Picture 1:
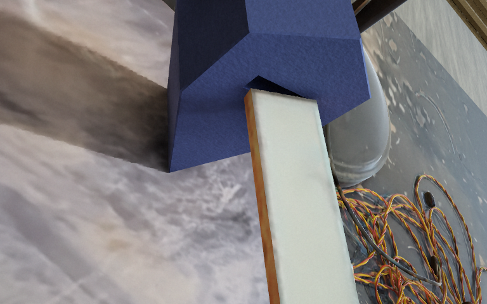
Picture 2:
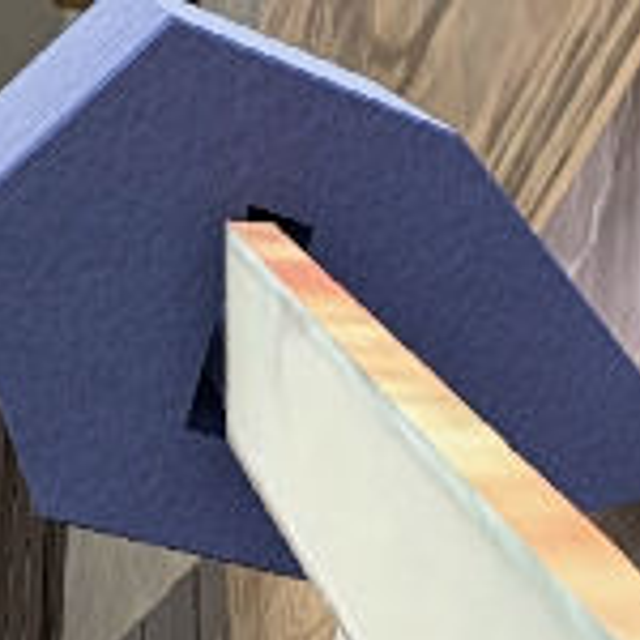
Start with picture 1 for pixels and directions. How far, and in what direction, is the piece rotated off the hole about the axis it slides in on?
16 degrees counterclockwise

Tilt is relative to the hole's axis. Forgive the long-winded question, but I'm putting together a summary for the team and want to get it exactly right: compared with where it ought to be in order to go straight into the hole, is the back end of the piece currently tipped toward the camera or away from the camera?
Away

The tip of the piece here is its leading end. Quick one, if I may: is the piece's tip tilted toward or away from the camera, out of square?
Toward
